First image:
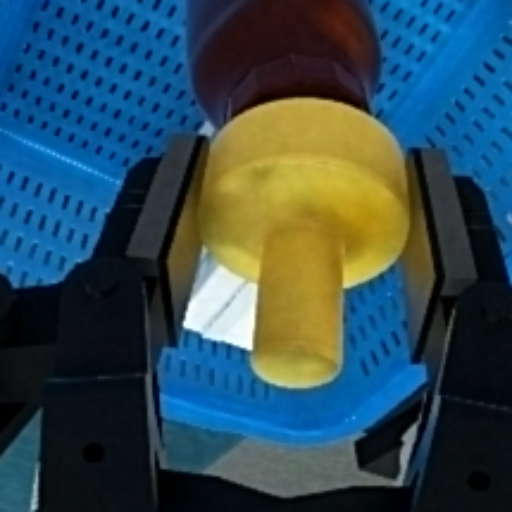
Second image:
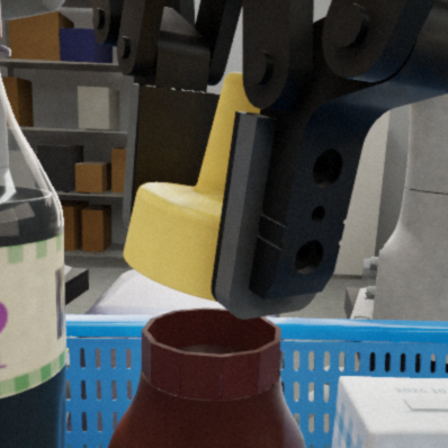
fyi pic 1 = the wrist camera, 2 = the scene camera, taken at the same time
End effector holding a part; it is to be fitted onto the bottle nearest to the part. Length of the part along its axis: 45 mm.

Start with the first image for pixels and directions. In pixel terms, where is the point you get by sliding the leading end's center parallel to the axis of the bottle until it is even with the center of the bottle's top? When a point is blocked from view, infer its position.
(297, 133)
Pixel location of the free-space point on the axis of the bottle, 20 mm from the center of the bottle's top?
(314, 198)
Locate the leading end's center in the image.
(305, 173)
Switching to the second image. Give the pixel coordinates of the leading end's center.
(208, 272)
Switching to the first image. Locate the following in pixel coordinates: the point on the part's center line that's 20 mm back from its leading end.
(302, 251)
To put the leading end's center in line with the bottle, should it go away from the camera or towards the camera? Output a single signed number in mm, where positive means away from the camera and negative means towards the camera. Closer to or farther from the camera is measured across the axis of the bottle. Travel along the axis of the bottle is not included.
2.7
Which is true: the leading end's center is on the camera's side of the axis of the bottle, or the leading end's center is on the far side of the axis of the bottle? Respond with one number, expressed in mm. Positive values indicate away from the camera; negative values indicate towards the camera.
-2.7
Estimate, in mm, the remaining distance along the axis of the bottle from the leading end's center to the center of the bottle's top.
14.9 mm
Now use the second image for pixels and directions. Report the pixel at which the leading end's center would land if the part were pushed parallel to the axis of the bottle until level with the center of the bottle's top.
(206, 332)
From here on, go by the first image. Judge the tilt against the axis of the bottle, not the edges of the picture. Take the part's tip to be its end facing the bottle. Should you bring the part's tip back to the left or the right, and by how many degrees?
The left, 10°
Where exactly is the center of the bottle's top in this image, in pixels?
(302, 143)
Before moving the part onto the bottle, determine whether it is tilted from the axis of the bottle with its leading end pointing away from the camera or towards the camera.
towards
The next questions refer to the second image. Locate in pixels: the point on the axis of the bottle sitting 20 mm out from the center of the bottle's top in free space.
(215, 250)
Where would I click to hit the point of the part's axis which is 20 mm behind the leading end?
(230, 190)
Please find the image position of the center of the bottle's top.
(212, 329)
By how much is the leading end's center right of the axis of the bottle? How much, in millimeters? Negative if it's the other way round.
-1.5
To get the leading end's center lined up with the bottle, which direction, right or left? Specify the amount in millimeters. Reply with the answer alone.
1.5 mm right
